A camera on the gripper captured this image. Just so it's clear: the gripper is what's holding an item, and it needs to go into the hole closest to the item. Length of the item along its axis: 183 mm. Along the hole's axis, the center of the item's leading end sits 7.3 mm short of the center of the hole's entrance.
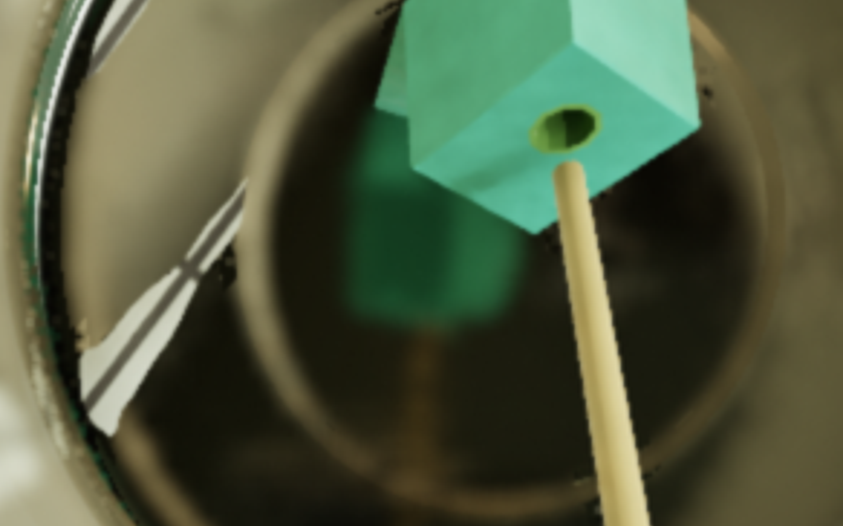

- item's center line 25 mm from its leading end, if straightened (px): (580, 331)
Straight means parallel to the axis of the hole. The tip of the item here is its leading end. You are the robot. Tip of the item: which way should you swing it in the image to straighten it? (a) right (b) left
a
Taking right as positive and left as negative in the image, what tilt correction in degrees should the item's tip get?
3°
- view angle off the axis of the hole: 52 degrees
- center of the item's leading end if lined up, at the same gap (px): (568, 173)
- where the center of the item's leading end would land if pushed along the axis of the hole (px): (563, 129)
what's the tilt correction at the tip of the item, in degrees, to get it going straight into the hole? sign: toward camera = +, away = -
+10°
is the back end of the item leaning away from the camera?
no
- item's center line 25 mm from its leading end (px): (590, 310)
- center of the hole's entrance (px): (565, 129)
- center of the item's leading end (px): (567, 172)
